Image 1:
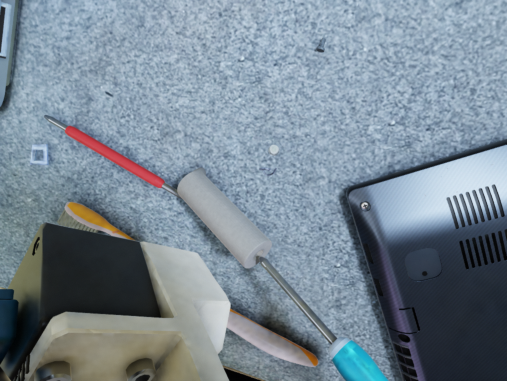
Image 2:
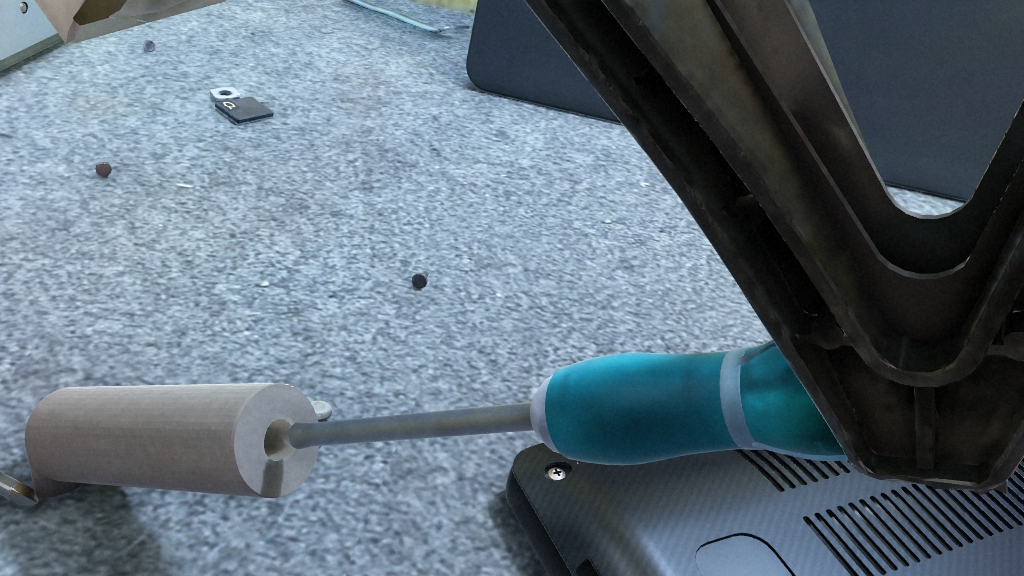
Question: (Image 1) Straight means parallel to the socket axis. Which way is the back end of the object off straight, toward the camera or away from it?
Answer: Toward the camera, by 5°.

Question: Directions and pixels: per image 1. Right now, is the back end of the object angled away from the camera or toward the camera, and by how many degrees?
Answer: Toward the camera, 5 degrees

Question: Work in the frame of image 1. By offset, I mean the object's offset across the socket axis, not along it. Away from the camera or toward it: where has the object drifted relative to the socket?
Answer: Toward it

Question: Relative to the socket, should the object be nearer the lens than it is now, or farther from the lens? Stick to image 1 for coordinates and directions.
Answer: Farther
